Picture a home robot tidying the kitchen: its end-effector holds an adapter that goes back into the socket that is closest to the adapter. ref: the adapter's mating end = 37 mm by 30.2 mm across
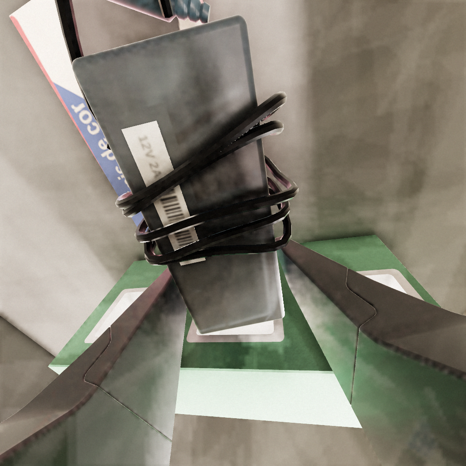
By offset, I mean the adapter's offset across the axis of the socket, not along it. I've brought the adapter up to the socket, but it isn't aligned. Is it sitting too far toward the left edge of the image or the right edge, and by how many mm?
The right edge, 2 mm
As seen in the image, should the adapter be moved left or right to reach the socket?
Left
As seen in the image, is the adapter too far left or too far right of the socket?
Too far right
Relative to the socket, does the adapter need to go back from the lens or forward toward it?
Back from the lens, 6 mm.
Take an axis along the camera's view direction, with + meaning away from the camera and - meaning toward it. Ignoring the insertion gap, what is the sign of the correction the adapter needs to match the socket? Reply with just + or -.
+
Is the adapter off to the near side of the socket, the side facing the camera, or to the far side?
near
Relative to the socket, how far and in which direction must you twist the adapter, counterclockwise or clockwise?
Twist it 11° clockwise.
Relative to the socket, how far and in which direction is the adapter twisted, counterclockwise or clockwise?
It's twisted 11° counterclockwise.
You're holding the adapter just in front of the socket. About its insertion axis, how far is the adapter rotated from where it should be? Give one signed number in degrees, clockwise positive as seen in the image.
-11°
